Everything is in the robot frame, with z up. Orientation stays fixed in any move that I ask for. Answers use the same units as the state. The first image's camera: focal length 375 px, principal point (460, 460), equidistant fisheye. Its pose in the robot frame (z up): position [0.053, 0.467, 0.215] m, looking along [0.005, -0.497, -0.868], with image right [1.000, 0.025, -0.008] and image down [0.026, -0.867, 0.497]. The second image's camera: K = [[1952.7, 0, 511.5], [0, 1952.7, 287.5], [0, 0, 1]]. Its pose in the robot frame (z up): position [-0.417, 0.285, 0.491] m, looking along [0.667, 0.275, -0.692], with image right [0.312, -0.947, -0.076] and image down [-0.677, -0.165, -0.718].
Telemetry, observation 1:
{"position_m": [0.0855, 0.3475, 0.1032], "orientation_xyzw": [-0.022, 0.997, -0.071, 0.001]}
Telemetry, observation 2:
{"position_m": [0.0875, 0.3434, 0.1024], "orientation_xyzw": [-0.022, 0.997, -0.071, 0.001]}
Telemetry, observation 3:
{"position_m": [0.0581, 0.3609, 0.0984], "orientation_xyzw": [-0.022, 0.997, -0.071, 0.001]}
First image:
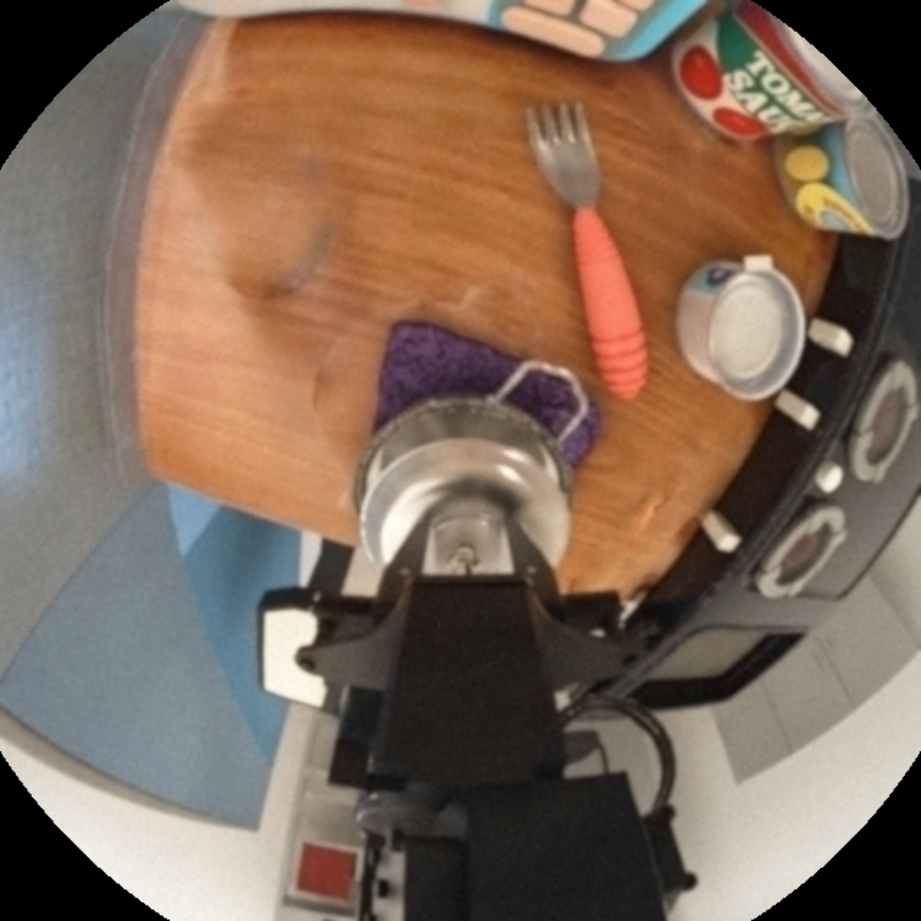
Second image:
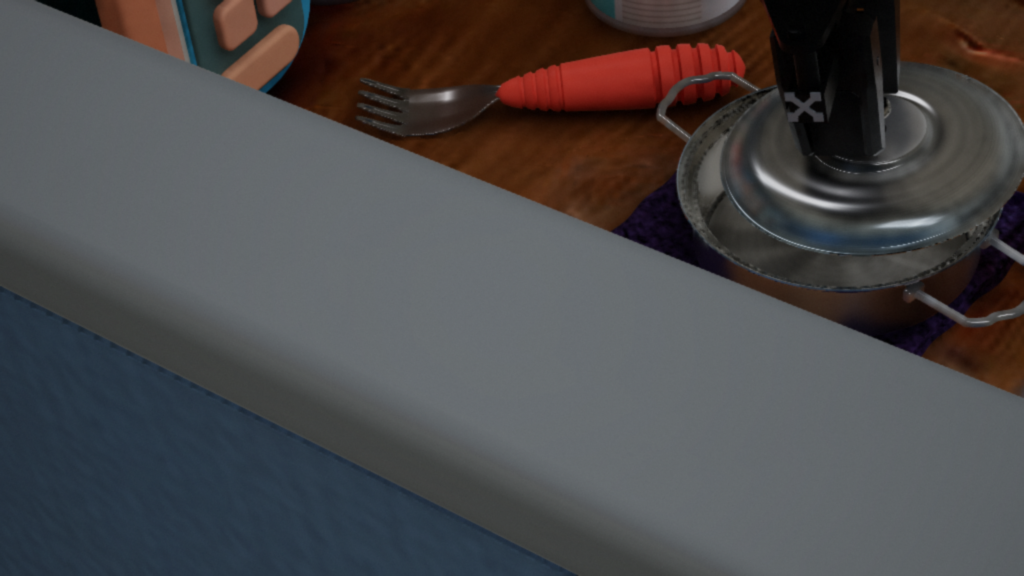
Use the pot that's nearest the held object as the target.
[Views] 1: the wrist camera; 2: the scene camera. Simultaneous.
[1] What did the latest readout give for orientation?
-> [-0.022, 0.997, -0.071, 0.001]

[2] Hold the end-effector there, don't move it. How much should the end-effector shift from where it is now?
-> [0.0000, 0.0000, 0.0000]

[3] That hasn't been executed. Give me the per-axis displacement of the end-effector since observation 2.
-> [-0.0294, 0.0175, -0.0040]
